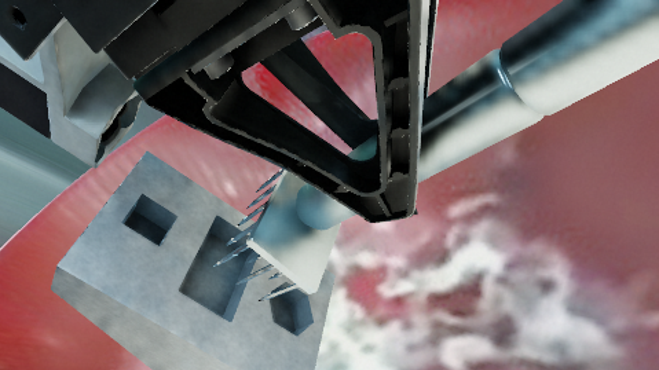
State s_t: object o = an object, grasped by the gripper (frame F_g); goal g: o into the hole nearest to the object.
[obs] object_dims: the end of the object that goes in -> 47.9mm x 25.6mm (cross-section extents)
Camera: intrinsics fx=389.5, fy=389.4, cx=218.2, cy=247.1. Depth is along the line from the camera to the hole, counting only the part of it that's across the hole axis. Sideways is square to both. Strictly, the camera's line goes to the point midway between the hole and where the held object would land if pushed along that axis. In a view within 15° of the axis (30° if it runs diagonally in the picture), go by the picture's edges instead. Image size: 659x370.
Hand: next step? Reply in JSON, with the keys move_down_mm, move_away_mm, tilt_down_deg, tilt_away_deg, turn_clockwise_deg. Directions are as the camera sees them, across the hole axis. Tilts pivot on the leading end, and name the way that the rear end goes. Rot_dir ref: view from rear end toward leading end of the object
{"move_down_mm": -2.6, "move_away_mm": 4.2, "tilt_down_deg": -6, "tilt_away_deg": 2, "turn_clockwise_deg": -3}
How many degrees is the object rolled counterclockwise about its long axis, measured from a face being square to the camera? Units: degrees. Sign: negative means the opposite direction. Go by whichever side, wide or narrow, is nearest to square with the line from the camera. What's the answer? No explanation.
25
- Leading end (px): (257, 243)
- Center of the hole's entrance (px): (223, 265)
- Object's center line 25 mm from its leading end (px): (293, 221)
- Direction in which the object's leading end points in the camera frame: [-0.48, 0.33, 0.81]
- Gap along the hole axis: 35.0 mm
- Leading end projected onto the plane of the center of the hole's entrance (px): (222, 273)
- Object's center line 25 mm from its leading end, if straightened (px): (290, 215)
